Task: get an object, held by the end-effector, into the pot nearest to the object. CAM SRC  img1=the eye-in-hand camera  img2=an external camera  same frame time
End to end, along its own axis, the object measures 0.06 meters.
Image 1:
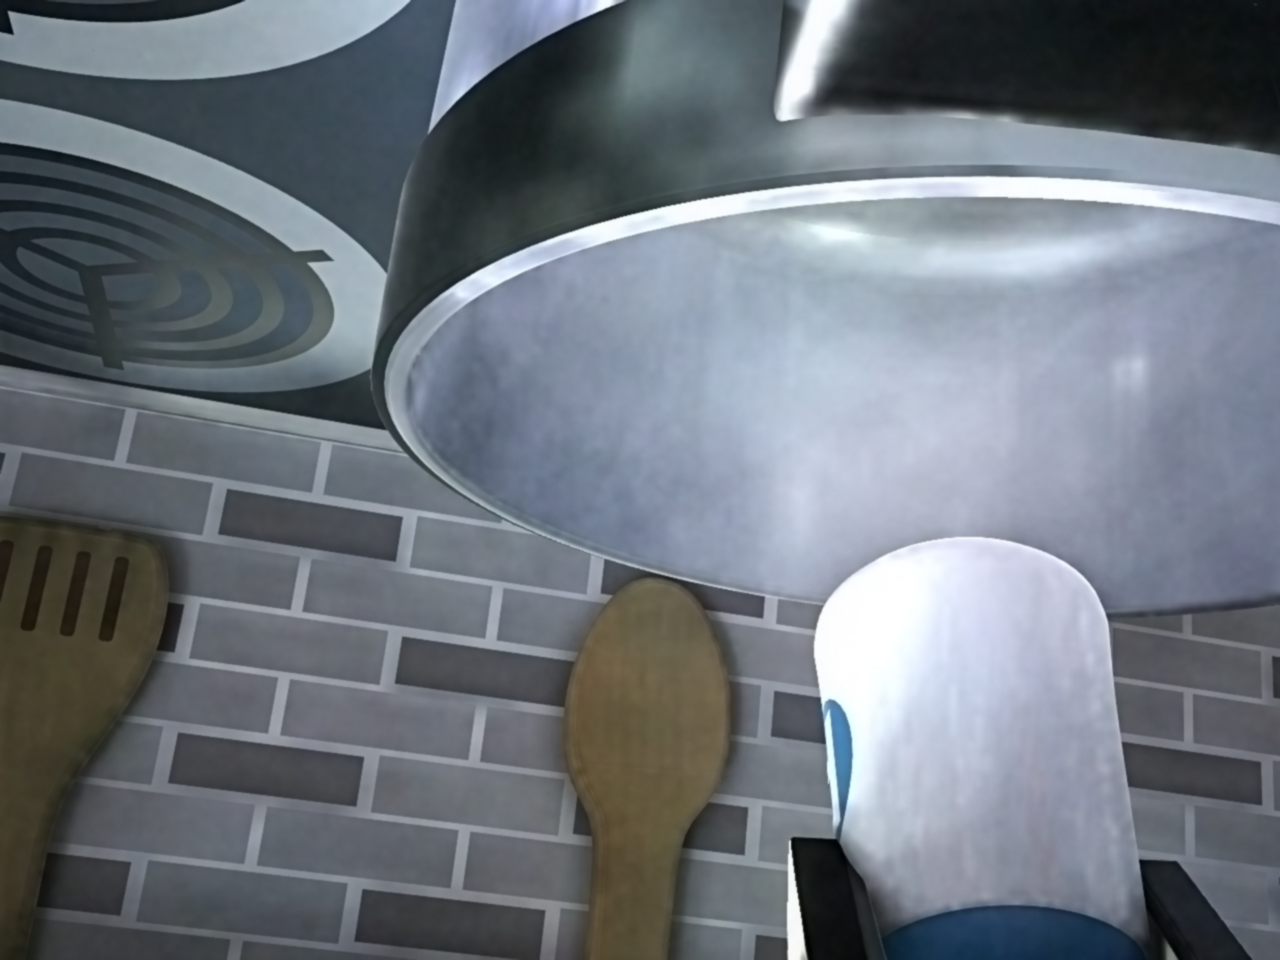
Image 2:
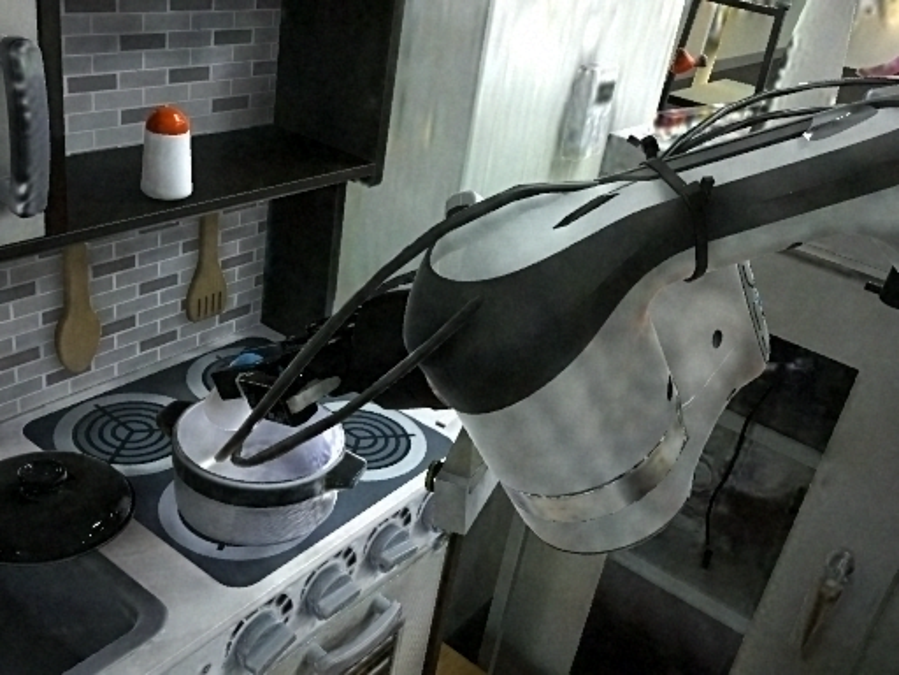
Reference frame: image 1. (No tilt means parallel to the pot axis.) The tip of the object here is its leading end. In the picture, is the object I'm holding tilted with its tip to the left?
Yes
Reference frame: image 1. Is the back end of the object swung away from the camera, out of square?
No
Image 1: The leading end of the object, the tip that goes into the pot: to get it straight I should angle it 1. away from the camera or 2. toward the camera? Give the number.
2
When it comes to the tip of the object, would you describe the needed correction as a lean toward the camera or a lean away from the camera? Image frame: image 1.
Toward
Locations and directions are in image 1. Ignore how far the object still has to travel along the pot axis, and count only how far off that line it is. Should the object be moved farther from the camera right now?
No
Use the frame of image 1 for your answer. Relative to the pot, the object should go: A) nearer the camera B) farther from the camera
A
